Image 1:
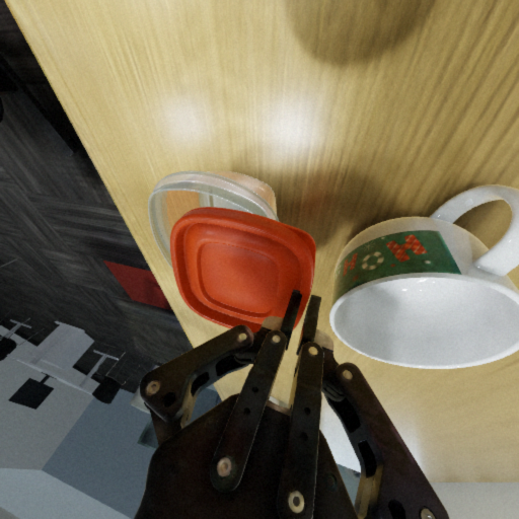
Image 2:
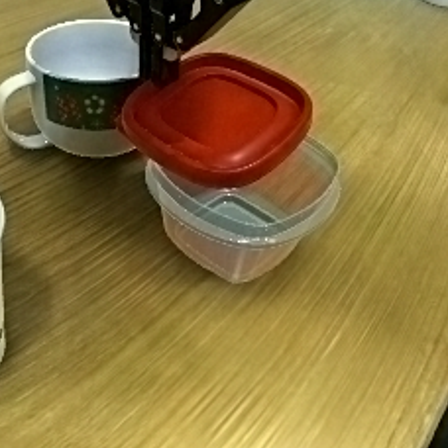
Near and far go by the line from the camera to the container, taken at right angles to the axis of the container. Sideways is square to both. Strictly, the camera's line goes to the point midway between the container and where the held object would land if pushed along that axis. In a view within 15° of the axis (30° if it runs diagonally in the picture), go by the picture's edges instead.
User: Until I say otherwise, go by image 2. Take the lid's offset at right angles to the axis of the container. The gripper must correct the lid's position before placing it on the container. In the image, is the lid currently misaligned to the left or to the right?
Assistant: To the left
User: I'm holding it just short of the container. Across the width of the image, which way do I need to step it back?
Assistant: To the right.
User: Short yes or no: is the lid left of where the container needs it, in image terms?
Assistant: Yes
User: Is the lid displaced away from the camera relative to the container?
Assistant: Yes
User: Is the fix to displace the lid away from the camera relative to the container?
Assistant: No
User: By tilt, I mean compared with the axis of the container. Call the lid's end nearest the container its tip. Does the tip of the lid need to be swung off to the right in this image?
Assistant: No.
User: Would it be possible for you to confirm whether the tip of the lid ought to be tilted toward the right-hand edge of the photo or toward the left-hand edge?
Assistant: It ought to be tilted toward the left-hand edge.
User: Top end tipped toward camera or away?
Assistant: toward
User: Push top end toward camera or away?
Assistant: away
